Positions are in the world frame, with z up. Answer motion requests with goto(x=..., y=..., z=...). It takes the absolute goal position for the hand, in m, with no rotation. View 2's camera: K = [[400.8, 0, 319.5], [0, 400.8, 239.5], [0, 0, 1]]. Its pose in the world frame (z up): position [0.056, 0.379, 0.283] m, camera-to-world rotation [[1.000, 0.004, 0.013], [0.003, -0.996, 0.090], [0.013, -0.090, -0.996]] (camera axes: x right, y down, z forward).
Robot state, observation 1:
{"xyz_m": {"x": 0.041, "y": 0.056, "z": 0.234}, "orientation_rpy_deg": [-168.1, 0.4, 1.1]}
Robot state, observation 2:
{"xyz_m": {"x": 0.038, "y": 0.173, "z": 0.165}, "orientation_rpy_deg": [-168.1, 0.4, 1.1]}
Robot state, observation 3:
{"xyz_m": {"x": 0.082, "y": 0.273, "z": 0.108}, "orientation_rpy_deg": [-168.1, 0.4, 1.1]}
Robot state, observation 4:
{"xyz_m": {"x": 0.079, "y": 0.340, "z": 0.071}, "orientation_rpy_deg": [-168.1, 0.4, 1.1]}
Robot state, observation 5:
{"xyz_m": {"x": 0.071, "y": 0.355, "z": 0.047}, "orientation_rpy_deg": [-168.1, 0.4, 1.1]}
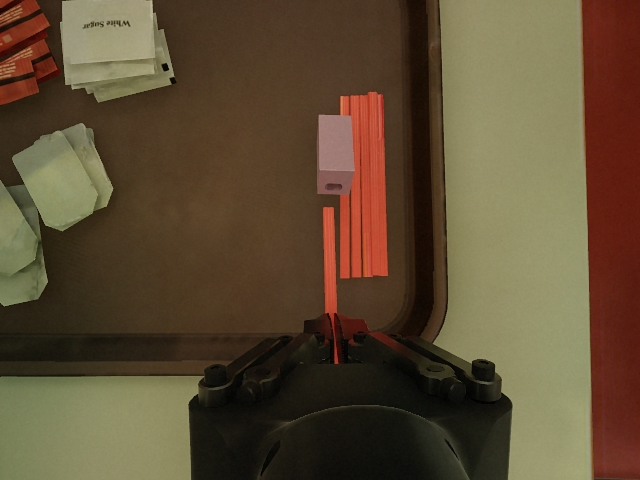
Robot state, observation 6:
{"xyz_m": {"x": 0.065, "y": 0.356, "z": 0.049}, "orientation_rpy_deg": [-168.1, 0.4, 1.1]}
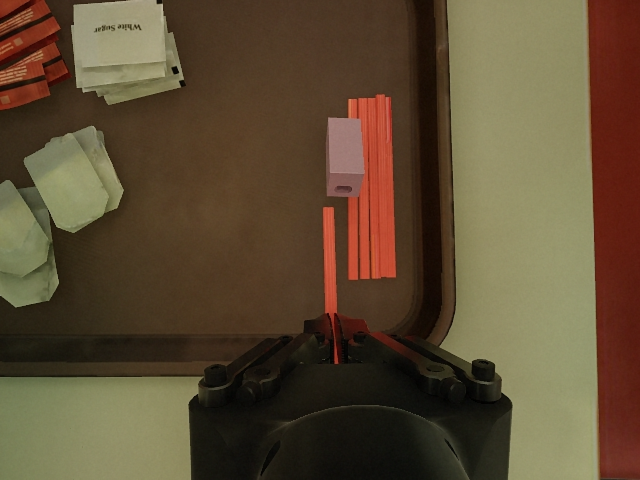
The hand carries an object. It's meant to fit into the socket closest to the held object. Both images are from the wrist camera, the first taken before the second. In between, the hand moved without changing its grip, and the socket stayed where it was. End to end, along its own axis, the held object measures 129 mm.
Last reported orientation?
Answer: [-168.1, 0.4, 1.1]
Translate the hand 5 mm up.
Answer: goto(x=0.065, y=0.356, z=0.054)
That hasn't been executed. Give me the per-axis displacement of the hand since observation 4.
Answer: {"x": -0.014, "y": 0.016, "z": -0.022}
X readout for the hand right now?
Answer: 0.065
